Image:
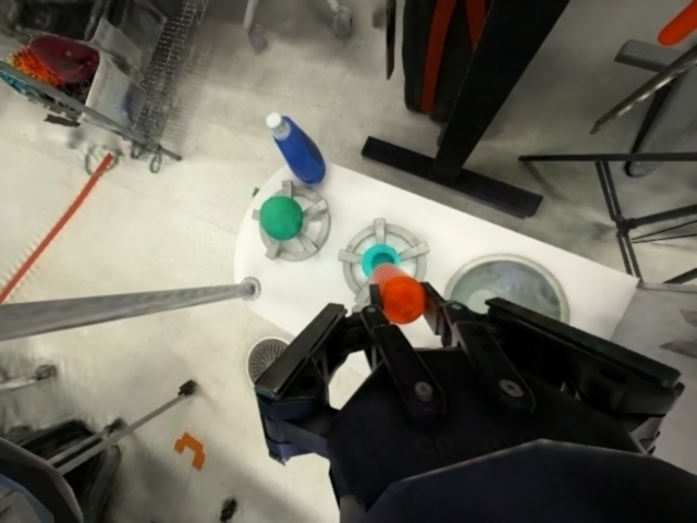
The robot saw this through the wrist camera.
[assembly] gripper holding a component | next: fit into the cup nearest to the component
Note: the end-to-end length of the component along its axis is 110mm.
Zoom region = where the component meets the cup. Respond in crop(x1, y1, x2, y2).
crop(340, 210, 460, 330)
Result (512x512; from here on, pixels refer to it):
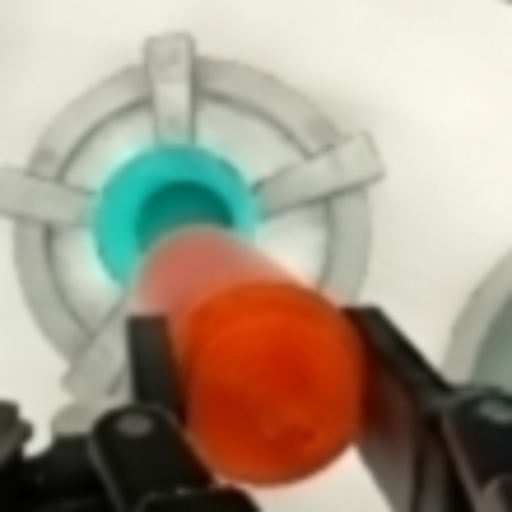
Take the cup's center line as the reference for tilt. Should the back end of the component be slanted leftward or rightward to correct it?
It should be slanted leftward.
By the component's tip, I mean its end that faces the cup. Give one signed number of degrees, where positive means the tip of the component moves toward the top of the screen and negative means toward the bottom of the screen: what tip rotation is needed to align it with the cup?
-12
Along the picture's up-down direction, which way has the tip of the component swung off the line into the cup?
Upward
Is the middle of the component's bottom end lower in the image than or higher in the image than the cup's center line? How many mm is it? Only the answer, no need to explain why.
18 mm lower
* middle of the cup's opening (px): (174, 225)
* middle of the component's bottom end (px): (200, 290)
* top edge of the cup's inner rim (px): (174, 147)
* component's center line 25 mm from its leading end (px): (211, 317)
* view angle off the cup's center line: 4°
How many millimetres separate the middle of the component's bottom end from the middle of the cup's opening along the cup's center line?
Unclear when looking along the axis: about 26 to 54 mm. A look from the side would help.
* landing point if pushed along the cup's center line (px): (204, 286)
